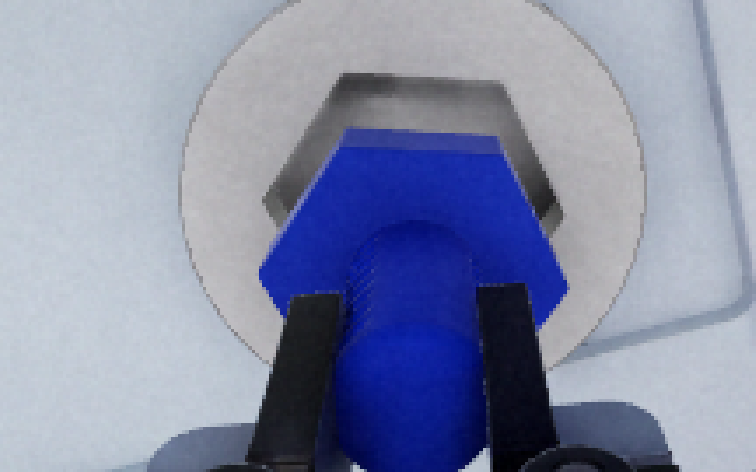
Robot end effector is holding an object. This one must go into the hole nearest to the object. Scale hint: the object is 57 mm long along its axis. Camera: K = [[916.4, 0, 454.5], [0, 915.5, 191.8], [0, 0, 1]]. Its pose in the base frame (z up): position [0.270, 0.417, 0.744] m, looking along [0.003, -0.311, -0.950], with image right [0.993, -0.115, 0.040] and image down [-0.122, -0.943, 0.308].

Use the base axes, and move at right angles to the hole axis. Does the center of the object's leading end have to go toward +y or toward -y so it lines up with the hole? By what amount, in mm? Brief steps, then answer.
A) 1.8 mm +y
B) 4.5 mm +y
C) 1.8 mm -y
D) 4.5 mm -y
Move to the right ≈ 0.0 mm, along [0.99, -0.13, 0.00]
Move further from the camera ≈ -4.5 mm, along [-0.13, -0.99, 0.00]
y: 0.0 × -0.13 + -4.5 × -0.99 = 4.5 mm
=> B
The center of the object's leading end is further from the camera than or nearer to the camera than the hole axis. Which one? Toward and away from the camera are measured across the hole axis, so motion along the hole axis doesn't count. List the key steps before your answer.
Leading end at (415, 252), hole at (415, 208)
Gap along the axis ≈ 11.3 mm
Pushed straight in, it lands at (415, 231)
Its miss has a component of 22.3 px further from the camera
Scale that way ≈ 4.91 px/mm
Offset = 22.3 / 4.91 = 4.5 mm
=> Further
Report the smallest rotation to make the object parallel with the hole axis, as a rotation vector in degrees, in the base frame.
[1, 0, 0]
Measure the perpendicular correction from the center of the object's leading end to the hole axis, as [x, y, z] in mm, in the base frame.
[0.6, 4.5, 0.0]
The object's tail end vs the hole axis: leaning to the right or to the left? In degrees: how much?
0°
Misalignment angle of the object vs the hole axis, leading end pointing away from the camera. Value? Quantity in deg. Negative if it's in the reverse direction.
+1
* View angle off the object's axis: 21°
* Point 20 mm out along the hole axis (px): (415, 247)
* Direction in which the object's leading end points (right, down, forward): [-0.04, -0.30, 0.95]
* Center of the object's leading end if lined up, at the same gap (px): (415, 229)
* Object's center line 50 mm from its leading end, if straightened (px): (415, 396)
